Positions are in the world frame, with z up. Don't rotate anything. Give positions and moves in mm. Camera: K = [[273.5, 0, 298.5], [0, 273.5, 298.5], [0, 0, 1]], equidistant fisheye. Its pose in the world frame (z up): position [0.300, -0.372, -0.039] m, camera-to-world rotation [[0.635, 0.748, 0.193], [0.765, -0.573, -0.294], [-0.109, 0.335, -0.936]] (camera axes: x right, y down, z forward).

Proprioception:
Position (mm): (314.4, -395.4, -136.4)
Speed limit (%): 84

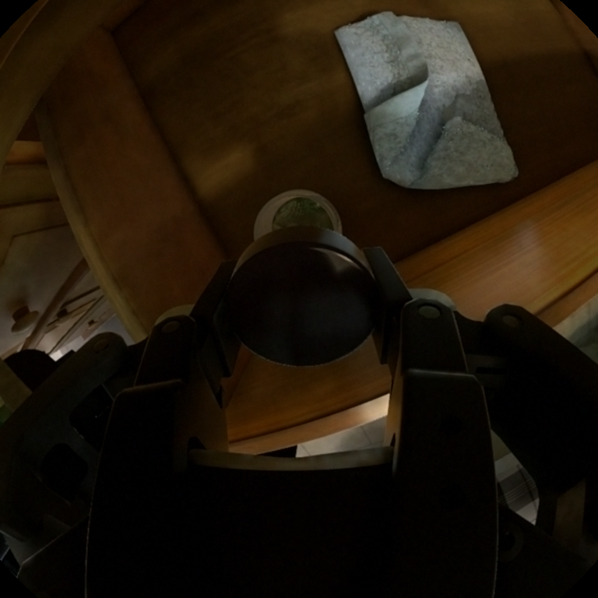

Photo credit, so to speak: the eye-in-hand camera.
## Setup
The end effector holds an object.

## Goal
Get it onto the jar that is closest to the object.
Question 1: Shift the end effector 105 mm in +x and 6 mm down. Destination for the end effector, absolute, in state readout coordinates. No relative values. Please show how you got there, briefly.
Now at (314.4, -395.4, -136.4)
Move by (105.0, 0.0, -6.0)
x: 314.4 + 105.0 = 419.4
y: -395.4 + 0.0 = -395.4
z: -136.4 - 6.0 = -142.4
So: (419.4, -395.4, -142.4)

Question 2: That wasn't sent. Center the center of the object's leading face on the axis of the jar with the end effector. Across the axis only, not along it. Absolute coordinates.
(299.6, -392.3, -136.4)
